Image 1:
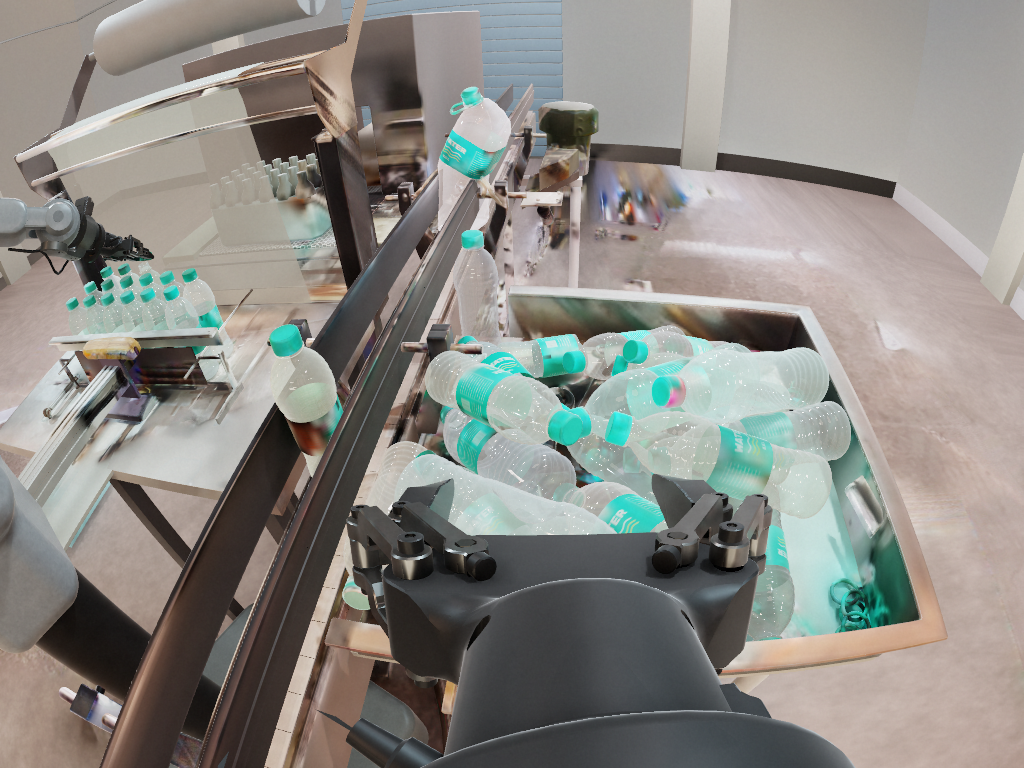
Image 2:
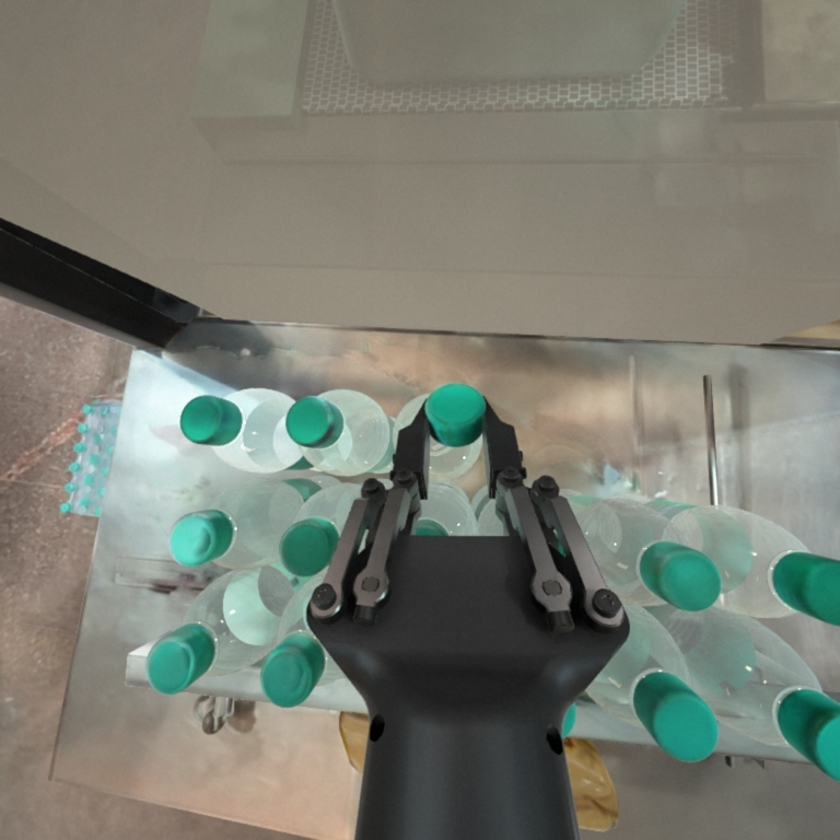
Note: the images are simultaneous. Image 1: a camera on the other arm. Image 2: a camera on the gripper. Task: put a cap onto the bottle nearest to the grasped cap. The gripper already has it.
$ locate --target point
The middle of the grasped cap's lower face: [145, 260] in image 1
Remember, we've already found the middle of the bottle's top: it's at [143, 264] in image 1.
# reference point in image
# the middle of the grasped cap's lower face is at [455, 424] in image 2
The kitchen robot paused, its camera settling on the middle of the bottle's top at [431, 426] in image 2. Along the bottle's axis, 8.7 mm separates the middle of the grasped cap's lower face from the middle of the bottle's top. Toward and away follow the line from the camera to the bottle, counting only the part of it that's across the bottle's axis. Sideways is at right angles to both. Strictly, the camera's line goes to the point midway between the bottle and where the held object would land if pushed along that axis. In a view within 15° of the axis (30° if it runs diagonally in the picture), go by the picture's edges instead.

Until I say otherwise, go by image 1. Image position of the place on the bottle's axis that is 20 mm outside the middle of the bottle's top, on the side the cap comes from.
[140, 256]
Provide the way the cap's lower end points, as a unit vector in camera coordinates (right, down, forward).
[0.05, 0.98, 0.18]
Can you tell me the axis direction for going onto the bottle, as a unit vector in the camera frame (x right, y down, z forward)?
[0.04, 0.76, 0.65]
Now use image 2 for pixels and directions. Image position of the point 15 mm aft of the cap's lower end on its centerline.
[455, 406]
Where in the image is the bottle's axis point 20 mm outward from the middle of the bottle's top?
[429, 422]
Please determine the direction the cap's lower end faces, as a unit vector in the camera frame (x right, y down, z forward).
[0.11, 0.62, 0.78]
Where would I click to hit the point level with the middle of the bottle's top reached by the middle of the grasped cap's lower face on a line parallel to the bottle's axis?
[455, 426]
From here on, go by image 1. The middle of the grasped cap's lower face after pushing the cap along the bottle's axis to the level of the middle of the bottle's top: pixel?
[147, 263]
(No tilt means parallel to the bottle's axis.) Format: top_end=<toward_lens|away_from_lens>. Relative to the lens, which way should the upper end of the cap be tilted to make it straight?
top_end=toward_lens
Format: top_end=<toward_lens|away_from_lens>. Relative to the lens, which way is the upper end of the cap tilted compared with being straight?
top_end=away_from_lens
